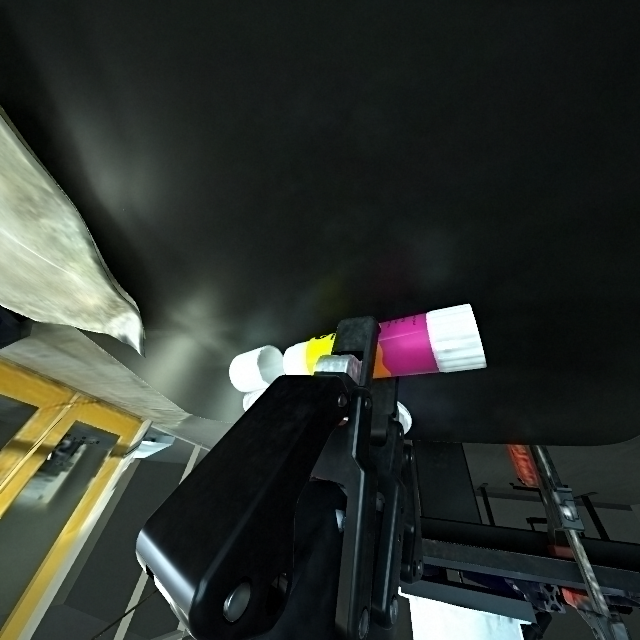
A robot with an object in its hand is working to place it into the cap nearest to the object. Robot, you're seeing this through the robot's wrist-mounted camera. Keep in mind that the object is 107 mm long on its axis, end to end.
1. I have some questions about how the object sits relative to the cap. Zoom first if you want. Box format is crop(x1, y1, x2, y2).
crop(170, 260, 440, 530)
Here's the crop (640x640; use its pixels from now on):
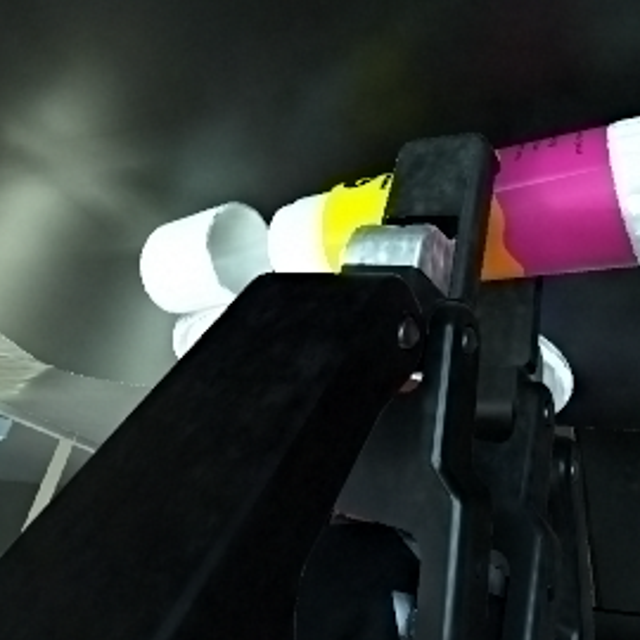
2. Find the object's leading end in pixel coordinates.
(294, 246)
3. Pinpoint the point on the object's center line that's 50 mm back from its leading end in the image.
(454, 220)
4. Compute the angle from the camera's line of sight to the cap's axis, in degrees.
48 degrees
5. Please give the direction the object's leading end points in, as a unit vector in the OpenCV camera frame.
[-0.83, 0.22, 0.51]
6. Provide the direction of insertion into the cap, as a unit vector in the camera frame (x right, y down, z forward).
[-0.83, 0.29, 0.48]
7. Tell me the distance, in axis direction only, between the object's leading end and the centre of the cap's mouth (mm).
19.8 mm
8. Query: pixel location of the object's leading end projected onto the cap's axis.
(293, 237)
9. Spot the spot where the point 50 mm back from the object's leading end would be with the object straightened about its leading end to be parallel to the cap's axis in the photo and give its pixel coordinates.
(452, 206)
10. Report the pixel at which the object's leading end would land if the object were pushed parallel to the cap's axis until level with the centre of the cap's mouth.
(244, 259)
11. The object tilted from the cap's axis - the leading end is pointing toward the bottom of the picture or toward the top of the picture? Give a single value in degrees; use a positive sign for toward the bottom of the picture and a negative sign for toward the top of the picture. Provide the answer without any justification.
-4
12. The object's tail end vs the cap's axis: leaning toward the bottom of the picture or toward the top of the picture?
down
